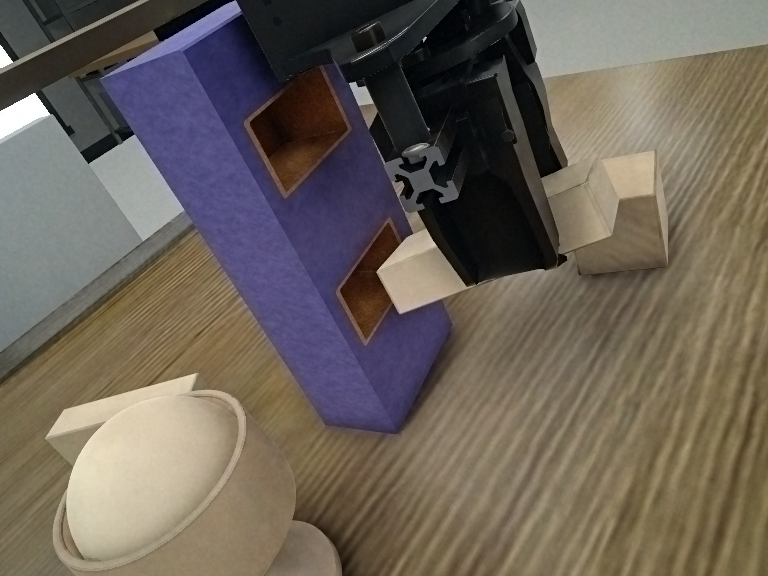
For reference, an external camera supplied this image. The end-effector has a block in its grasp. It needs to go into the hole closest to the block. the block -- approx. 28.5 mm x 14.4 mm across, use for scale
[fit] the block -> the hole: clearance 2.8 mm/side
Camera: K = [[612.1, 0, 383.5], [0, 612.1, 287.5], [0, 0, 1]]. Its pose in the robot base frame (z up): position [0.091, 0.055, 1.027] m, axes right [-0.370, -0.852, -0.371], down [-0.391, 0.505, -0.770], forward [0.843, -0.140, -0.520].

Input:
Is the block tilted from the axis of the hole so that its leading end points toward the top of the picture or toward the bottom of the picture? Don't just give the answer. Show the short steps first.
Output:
Leading end at (402, 274)
50 mm back along its center line: (564, 208)
If it were straight, that would be at (573, 267)
The difference has a component of 60.4 px toward the top of the picture
At about 3.99 px/mm, that's 60.4 / 3.99 = 15.1 mm
Its rear end leans asin(15.1 / 50) = 18° that way, so its leading end points toward the bottom of the picture
Answer: Down

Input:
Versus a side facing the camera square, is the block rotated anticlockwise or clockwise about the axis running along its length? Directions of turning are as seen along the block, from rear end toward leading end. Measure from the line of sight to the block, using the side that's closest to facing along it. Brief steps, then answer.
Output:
Across its leading end, its midline runs from (391, 253) to (414, 295)
Square to the camera, that would run from (393, 251) to (411, 296)
So it's rolled about 14° anticlockwise
Answer: Anticlockwise

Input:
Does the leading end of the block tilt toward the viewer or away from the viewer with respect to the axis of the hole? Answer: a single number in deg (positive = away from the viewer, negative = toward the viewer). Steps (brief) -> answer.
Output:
If it were straight, the block would be seen about 58° from end-on
It's seen about 62° from end-on
Its rear end leans 62 - 58 = 4° away from the viewer, so its leading end points toward the viewer
Answer: -4

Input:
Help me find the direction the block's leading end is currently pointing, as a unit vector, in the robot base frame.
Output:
[0.59, 0.78, -0.21]

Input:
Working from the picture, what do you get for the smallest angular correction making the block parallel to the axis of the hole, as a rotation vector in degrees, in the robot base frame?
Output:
[8, -9, -13]

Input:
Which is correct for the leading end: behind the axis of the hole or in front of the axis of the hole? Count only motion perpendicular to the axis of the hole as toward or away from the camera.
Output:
In front

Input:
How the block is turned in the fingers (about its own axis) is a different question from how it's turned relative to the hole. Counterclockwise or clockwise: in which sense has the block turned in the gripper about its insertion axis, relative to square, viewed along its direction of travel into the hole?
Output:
Clockwise

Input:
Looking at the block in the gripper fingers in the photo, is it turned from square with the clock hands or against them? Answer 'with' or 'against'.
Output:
with

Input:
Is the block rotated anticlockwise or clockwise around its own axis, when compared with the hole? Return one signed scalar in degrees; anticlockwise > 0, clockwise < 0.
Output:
-14

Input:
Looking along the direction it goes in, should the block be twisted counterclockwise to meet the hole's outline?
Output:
Yes.
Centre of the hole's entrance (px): (378, 279)
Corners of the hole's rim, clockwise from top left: (389, 220), (411, 269), (366, 341), (339, 290)
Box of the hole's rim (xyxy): [339, 220, 411, 341]
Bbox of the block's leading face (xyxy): [373, 236, 428, 316]
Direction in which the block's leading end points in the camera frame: [-0.80, 0.32, 0.50]
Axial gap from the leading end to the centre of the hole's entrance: 10.2 mm
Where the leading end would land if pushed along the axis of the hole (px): (374, 275)
